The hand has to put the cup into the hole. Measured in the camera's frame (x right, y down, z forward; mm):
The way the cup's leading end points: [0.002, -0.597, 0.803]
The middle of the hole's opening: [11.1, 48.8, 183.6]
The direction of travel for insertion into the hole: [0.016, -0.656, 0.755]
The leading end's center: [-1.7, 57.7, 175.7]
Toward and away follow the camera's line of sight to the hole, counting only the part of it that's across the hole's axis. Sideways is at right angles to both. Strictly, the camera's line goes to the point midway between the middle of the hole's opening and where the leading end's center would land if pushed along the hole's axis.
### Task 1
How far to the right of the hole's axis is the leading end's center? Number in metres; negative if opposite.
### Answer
-0.0127
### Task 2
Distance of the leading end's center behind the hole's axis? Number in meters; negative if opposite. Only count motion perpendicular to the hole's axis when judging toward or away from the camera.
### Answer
0.0012
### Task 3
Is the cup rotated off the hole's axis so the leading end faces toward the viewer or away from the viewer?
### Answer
Away
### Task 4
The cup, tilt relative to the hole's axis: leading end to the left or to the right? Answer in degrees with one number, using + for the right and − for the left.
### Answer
-1
